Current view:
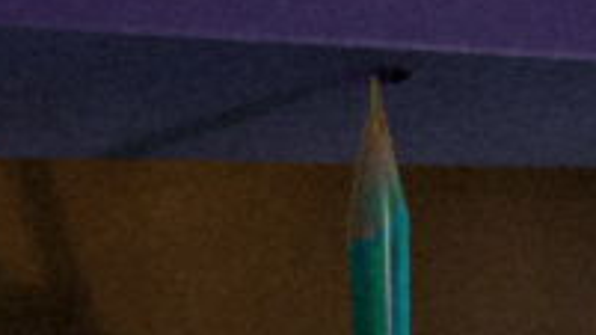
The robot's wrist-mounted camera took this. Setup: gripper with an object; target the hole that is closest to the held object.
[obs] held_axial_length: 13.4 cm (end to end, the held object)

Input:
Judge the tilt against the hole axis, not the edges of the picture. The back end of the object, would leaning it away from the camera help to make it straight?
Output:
No

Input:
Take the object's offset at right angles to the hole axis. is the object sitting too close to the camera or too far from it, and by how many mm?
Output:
too close to the camera, 4.7 mm

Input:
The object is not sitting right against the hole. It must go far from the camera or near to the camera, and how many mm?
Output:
Far from the camera, by 4.7 mm.

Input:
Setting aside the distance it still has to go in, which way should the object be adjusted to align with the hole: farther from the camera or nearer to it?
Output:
Farther
